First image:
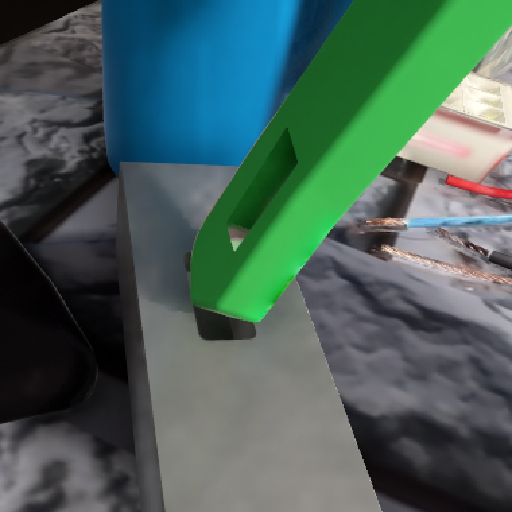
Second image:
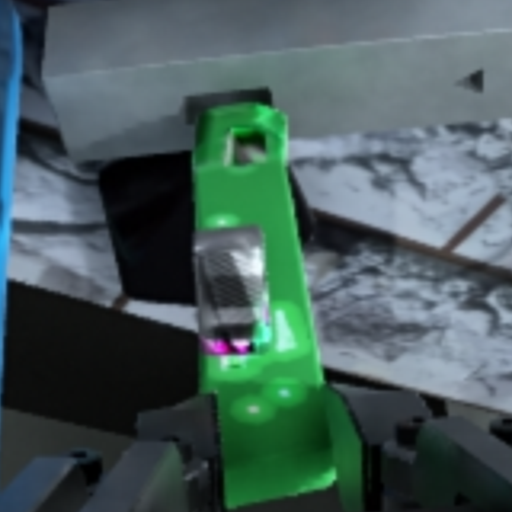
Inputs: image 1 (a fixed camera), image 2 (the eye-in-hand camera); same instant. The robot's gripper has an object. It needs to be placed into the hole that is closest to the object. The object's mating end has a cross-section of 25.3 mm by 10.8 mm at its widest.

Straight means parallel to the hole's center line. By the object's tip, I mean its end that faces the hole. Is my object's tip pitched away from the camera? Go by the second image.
Yes.
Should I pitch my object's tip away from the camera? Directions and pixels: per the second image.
No.
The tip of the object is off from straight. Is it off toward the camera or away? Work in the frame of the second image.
away
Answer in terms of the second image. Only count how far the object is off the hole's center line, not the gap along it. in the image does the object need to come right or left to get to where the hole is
left
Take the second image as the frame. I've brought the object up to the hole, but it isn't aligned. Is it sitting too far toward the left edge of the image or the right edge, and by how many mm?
The right edge, 4 mm
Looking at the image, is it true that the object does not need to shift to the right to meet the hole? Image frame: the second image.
Yes
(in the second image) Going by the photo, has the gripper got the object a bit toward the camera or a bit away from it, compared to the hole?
A bit away from the camera, 2 mm.
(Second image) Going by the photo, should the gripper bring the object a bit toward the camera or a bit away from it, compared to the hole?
A bit toward the camera, 2 mm.
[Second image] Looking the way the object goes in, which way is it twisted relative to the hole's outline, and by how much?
Clockwise, 4°
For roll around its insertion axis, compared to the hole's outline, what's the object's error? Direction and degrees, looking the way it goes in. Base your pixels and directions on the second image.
Clockwise 4°
